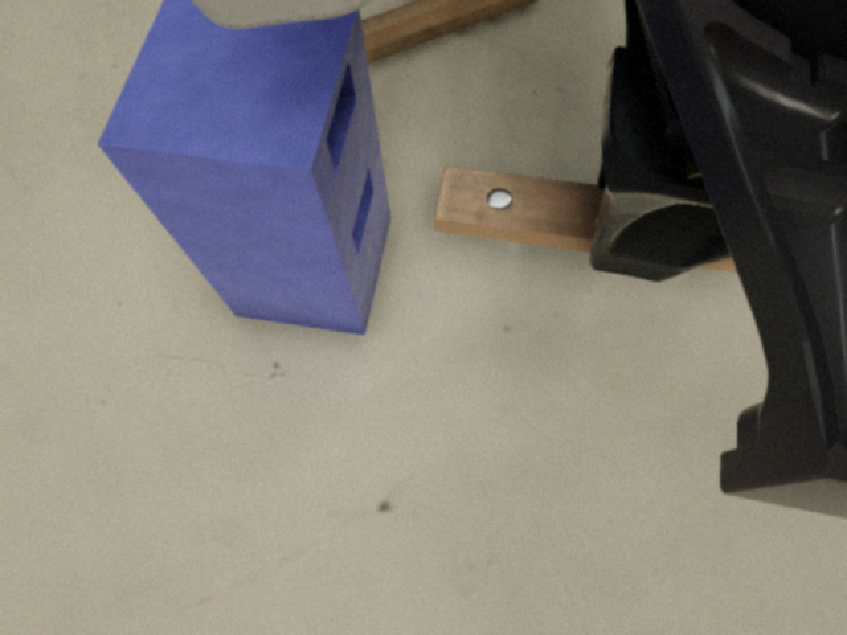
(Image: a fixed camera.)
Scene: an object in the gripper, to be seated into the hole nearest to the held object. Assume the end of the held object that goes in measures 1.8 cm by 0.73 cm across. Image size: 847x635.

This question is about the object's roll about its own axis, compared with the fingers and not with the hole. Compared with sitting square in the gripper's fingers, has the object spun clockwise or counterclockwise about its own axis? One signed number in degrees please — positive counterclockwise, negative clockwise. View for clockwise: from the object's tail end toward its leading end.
1
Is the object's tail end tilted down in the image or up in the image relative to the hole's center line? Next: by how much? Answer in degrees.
0 degrees
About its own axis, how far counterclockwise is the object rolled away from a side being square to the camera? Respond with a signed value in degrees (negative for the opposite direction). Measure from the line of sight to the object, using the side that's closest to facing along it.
-32
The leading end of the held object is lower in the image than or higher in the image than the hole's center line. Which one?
higher
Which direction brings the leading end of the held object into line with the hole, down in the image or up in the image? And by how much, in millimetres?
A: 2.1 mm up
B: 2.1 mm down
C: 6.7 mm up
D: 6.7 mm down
D
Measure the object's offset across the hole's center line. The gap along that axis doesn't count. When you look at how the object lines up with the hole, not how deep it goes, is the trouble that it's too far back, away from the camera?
No
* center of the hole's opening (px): (363, 211)
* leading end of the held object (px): (439, 198)
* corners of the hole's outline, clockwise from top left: (368, 166), (373, 191), (357, 256), (351, 234)
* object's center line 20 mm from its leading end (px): (509, 207)
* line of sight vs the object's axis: 84 degrees
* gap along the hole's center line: 22.7 mm
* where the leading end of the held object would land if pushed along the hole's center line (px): (361, 188)
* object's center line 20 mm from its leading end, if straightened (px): (509, 207)
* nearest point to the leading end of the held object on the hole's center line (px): (438, 221)
